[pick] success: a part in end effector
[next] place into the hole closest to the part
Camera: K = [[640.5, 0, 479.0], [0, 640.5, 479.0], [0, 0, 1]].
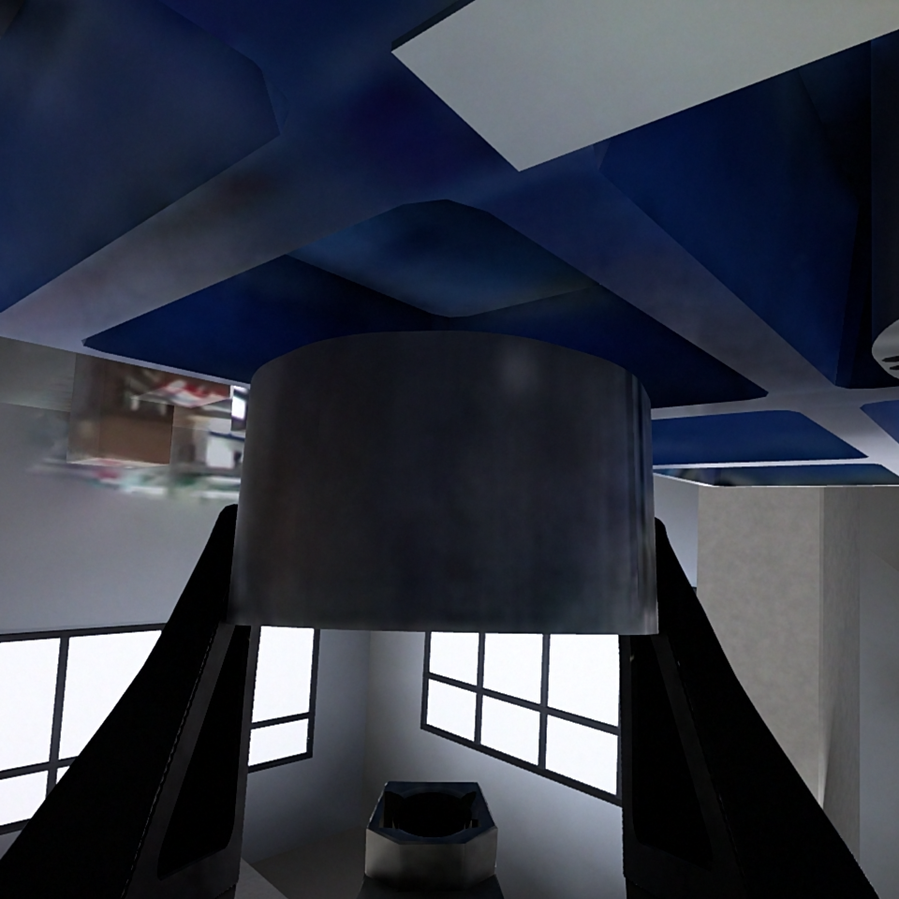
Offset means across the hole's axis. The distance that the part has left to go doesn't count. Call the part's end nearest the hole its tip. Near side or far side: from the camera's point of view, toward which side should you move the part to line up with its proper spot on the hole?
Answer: Far side
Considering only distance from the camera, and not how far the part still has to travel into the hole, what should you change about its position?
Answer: Move it farther from the camera
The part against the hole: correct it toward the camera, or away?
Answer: away
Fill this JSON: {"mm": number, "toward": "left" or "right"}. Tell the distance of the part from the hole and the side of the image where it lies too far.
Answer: {"mm": 1.5, "toward": "right"}
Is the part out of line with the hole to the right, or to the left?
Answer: right
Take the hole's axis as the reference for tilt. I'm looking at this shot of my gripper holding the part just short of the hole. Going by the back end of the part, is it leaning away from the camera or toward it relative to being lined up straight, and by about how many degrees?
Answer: Toward the camera, 8°
